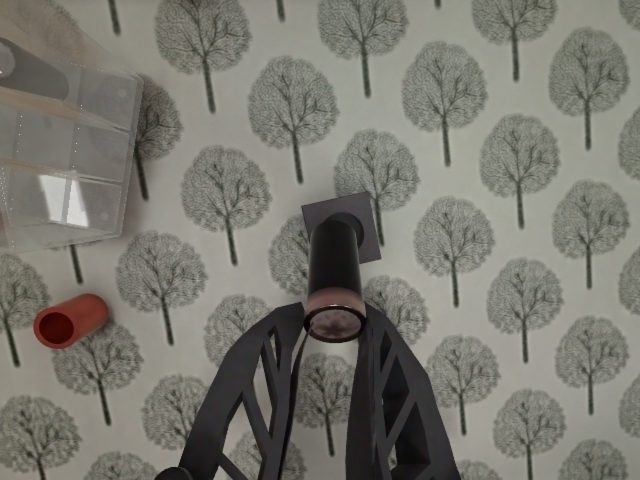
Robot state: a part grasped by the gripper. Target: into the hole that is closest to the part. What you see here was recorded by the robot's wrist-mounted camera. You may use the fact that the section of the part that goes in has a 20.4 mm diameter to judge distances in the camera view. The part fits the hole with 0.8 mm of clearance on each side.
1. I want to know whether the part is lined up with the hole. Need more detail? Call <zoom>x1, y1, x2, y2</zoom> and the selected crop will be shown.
<zoom>210, 120, 420, 330</zoom>
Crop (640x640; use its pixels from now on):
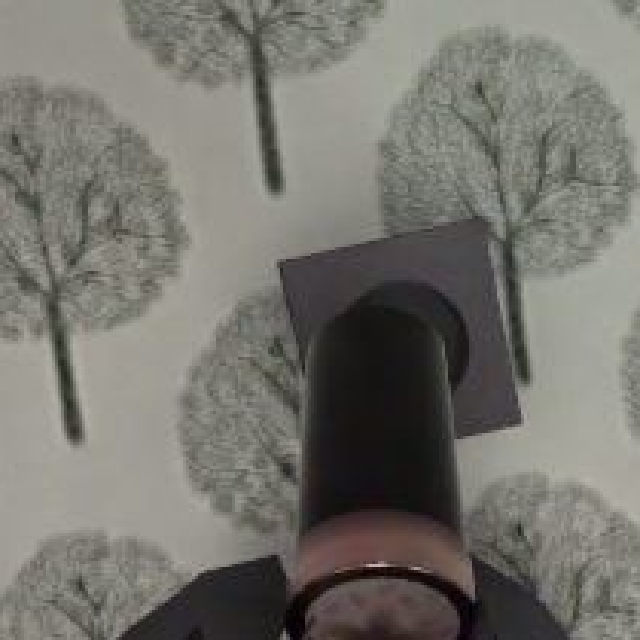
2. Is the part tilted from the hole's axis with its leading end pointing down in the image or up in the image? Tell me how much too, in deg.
33° up
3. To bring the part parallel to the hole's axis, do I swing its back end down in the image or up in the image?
up
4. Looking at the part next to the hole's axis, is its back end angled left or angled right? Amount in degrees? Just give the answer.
4° left
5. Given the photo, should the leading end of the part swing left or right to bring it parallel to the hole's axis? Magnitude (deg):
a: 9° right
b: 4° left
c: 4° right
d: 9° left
b
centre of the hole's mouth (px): [402, 349]
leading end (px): [375, 361]
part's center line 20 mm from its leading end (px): [377, 458]
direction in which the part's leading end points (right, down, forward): [0.02, -0.63, 0.77]
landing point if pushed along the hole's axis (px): [366, 352]
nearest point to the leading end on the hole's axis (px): [415, 358]
